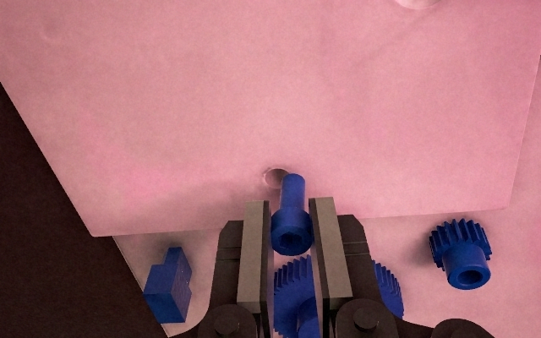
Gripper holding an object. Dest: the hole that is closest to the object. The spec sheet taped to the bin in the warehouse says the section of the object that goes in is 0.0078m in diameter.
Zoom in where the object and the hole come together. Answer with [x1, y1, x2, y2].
[240, 130, 360, 250]
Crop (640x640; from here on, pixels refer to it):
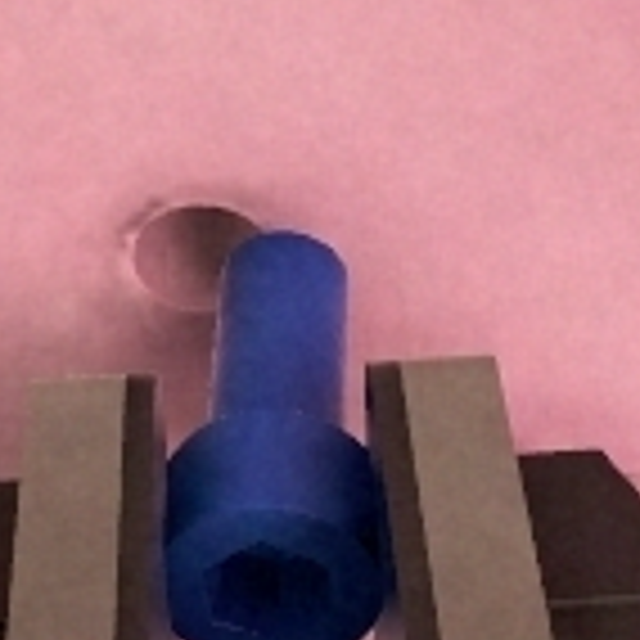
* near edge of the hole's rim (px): [205, 208]
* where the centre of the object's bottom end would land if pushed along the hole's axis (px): [285, 261]
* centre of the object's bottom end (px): [284, 277]
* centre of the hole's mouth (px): [202, 261]
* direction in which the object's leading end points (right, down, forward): [0.07, -0.60, 0.80]
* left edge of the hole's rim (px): [133, 257]
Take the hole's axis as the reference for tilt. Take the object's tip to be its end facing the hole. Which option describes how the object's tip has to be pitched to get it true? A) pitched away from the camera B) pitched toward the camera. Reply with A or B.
B
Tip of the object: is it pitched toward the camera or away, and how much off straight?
Away, 3°
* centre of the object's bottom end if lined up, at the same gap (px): [201, 276]
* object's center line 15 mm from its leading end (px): [276, 443]
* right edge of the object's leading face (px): [348, 281]
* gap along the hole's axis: 1.4 mm
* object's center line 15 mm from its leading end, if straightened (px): [277, 453]
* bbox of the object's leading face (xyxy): [220, 226, 348, 326]
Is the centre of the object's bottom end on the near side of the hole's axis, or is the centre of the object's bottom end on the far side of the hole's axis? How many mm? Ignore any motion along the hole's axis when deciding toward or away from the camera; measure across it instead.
0.3 mm to the near side
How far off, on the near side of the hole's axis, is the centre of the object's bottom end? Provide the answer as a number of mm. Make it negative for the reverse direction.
+0.3
